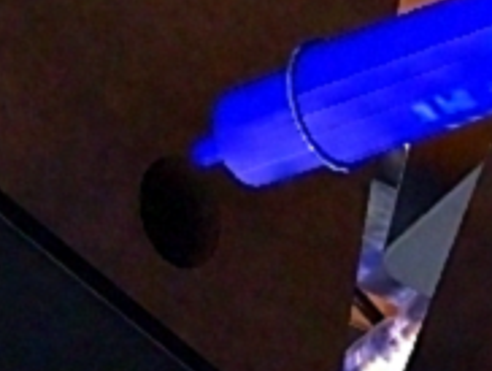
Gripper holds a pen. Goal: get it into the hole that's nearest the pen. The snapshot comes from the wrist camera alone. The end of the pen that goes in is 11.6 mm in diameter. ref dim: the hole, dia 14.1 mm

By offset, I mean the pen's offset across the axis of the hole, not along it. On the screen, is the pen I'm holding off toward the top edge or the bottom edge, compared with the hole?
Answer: top

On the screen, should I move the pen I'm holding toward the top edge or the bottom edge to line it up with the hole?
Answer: bottom

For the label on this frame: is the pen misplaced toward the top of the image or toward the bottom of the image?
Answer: Top

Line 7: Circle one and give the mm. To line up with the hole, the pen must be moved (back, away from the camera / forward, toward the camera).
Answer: Back, away from the camera, 3.4 mm

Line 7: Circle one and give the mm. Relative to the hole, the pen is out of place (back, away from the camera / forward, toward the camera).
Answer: Forward, toward the camera, 3.4 mm

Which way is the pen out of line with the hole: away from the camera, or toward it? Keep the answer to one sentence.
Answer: It is out of line toward the camera.
